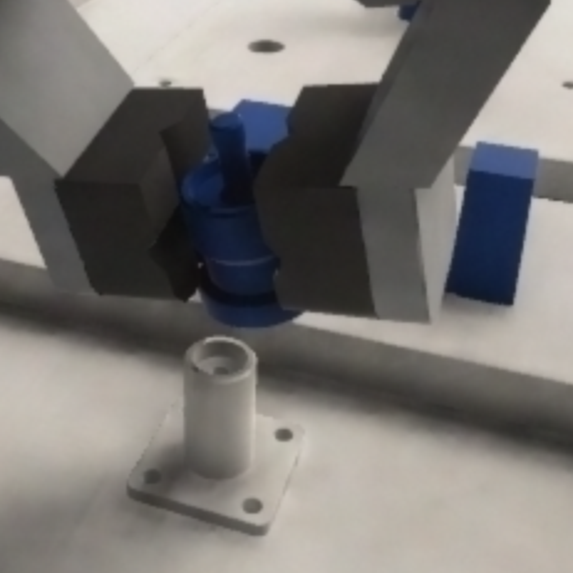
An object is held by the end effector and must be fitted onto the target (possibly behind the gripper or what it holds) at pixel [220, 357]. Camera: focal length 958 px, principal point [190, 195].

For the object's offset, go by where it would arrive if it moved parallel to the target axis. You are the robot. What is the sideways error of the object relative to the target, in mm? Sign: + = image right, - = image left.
+5 mm

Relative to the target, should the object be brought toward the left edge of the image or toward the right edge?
It should be brought toward the left edge.

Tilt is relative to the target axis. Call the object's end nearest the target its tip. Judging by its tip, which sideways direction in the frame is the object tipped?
Right

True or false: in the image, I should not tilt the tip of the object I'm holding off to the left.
False

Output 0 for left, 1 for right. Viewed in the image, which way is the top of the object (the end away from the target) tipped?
0

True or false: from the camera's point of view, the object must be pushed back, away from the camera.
False

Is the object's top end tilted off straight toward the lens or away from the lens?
Toward the lens, 5 degrees.

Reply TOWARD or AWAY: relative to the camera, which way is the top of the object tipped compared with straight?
TOWARD
